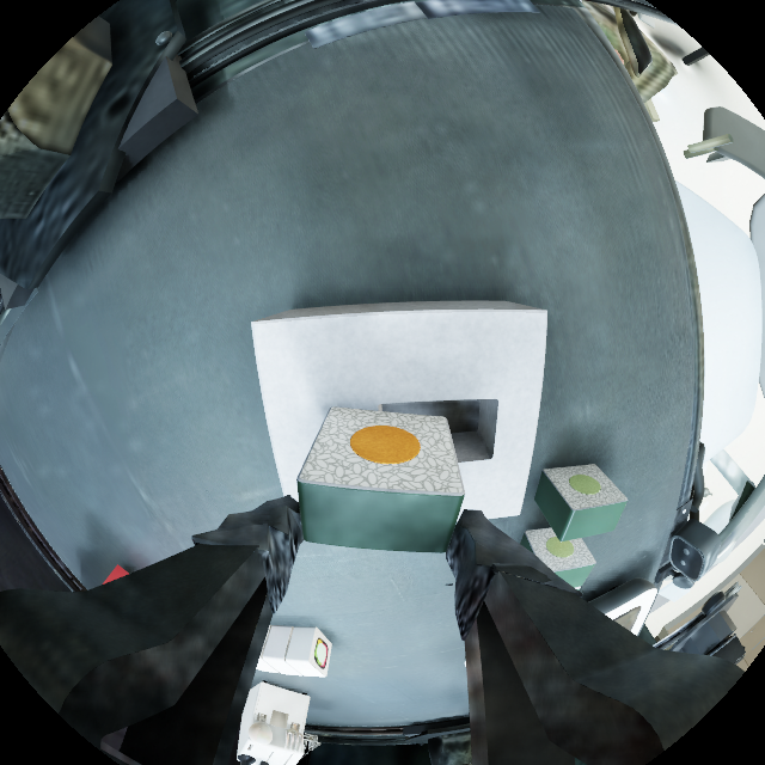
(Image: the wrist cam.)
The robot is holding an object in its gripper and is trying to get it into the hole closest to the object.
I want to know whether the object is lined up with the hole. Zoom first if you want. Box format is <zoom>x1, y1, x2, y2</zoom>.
<zoom>190, 270, 560, 640</zoom>
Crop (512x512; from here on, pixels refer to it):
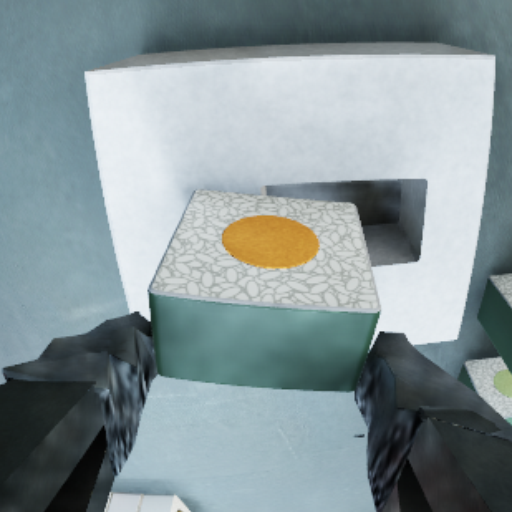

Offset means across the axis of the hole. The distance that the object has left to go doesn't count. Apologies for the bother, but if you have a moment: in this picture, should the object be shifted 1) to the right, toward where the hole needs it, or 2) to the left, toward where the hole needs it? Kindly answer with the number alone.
1
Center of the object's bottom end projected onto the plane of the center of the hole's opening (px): (271,232)
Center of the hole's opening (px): (345,227)

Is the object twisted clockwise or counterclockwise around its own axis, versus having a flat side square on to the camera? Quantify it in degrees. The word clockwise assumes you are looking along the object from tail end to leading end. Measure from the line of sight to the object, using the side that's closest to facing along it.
1° clockwise

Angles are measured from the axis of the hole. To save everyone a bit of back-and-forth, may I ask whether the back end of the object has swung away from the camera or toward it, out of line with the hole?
Away
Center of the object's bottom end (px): (271,234)

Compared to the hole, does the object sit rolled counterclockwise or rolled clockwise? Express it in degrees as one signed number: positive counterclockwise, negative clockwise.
-7

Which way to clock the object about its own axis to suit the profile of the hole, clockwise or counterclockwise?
Counterclockwise
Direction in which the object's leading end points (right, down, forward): [0.05, -0.37, 0.93]
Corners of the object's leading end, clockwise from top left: (194,187), (356,201), (341,274), (194,261)
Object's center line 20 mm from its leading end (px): (267,287)

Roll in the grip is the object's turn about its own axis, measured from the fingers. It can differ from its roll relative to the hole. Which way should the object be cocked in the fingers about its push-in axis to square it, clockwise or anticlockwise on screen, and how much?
clockwise, 2°

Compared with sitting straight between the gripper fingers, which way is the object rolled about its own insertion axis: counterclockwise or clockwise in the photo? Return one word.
counterclockwise
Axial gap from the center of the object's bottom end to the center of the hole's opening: 1.1 mm
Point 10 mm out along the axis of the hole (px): (351,247)
